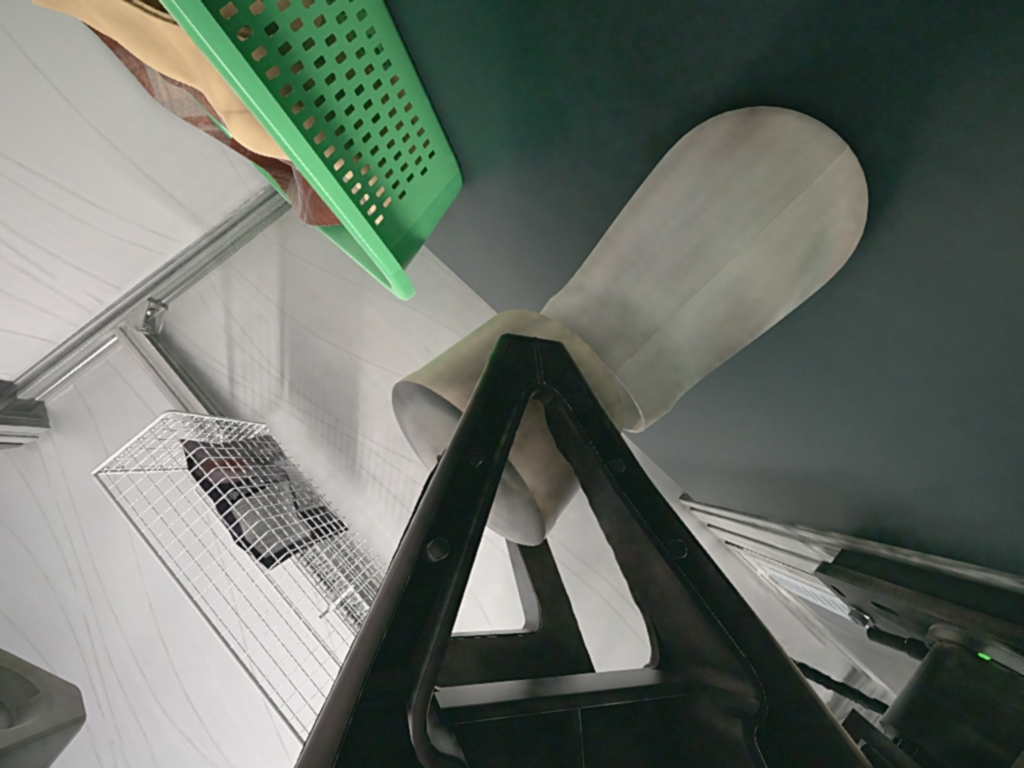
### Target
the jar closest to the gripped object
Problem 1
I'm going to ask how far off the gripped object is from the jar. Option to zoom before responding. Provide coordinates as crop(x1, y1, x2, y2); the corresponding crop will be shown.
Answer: crop(390, 170, 710, 490)
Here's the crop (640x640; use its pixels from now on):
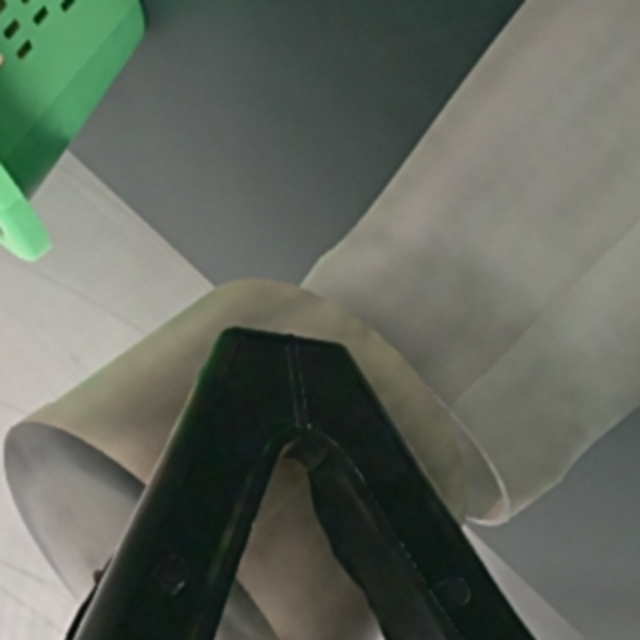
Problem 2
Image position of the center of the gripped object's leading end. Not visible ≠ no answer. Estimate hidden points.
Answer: [309, 435]
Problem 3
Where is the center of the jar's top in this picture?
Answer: [385, 418]
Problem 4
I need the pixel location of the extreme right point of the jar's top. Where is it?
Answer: [497, 527]
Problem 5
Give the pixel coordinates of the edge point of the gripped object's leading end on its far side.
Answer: [254, 494]
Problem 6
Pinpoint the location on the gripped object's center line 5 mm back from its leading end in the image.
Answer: [288, 455]
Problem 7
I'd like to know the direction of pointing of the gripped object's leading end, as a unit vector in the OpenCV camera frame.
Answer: [0.64, -0.57, 0.51]
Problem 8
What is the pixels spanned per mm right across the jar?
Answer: 6.6
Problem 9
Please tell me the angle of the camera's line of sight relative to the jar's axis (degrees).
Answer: 74
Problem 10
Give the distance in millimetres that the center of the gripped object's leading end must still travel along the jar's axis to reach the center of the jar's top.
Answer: 11.3 mm
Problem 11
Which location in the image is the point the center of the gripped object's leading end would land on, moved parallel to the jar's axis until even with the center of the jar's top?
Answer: [362, 381]
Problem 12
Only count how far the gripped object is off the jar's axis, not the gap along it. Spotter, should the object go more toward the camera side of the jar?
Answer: No
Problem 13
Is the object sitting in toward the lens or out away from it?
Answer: in
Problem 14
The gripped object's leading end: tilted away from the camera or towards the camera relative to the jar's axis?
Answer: away
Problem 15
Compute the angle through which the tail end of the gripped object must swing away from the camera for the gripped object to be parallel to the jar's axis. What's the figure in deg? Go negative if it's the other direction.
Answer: 23
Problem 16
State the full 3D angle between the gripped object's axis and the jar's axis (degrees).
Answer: 23
